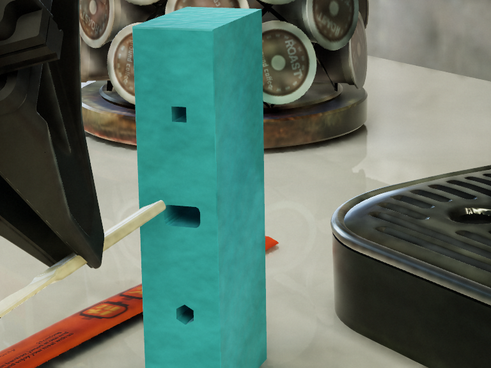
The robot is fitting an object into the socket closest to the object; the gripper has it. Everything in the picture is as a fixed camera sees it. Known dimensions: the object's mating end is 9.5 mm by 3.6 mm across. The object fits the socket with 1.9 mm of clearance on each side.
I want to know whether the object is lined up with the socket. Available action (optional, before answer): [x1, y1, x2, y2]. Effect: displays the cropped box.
[90, 130, 220, 260]
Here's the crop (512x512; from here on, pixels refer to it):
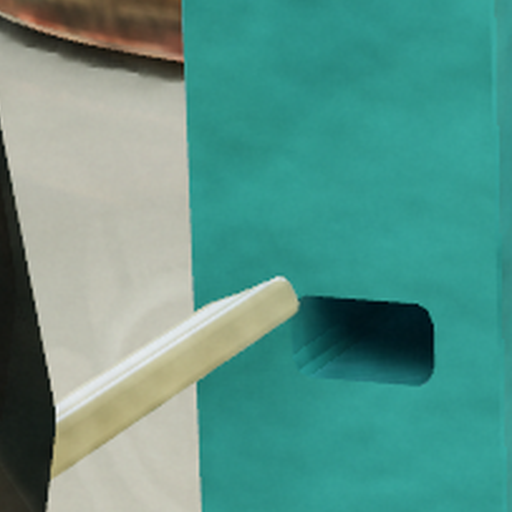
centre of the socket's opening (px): (362, 340)
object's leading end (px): (257, 304)
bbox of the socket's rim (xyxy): [290, 295, 435, 385]
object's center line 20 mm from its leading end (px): (164, 366)
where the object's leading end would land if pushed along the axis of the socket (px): (299, 276)
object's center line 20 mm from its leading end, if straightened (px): (163, 367)
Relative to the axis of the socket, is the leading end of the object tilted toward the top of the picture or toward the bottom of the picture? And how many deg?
0°
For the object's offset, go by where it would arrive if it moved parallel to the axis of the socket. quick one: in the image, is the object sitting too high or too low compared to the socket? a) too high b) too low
a
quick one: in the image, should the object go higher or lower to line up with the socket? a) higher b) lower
b
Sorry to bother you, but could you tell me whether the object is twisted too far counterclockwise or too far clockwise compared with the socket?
Counterclockwise
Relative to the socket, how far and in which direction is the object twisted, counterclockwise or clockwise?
It's twisted 24° counterclockwise.
